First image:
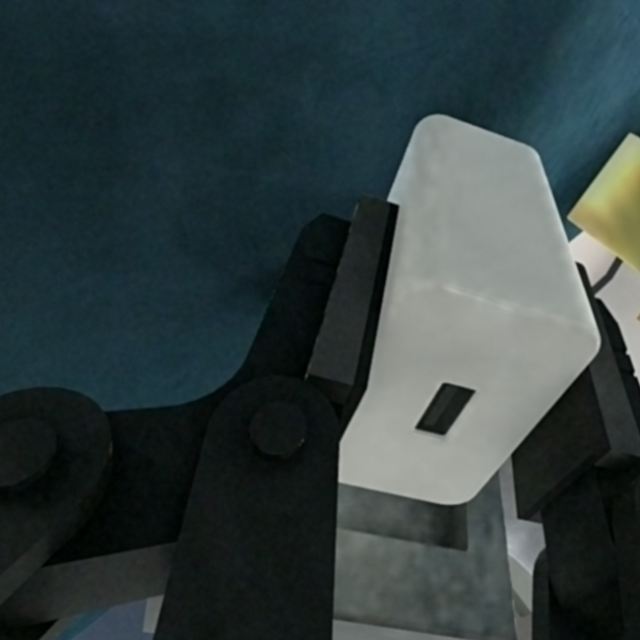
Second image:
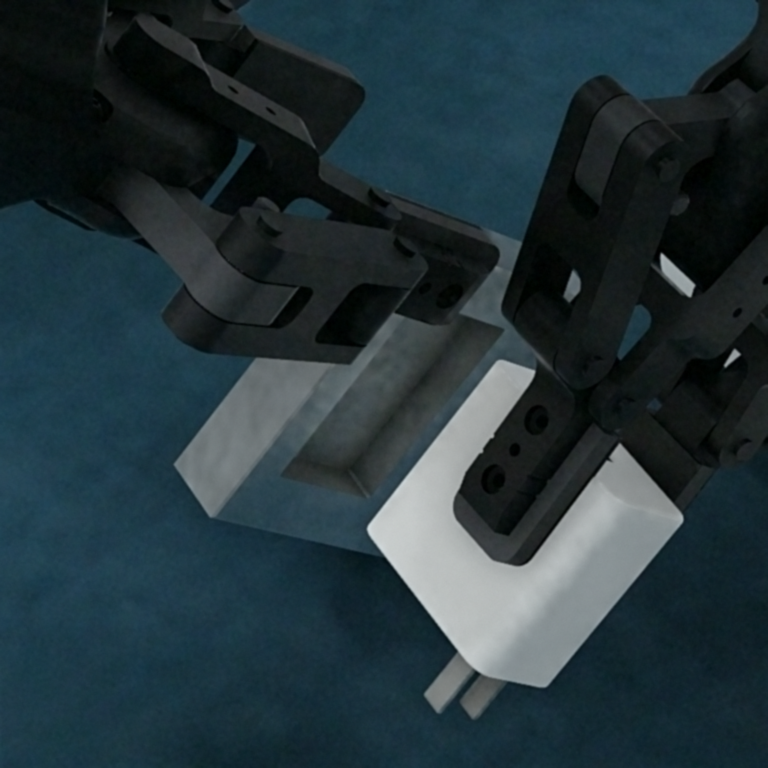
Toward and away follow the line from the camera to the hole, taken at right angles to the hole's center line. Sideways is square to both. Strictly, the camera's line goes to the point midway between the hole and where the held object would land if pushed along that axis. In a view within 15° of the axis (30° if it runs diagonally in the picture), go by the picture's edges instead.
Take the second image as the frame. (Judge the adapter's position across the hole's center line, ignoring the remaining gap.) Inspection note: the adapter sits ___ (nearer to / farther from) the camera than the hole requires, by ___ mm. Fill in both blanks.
Farther from, 4.7 mm

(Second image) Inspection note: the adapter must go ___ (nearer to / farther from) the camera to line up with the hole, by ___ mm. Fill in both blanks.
Nearer to, 4.7 mm

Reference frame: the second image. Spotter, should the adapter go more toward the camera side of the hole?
Yes

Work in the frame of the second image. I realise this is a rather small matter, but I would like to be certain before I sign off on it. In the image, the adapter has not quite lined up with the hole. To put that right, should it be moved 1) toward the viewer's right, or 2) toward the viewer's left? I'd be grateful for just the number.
2
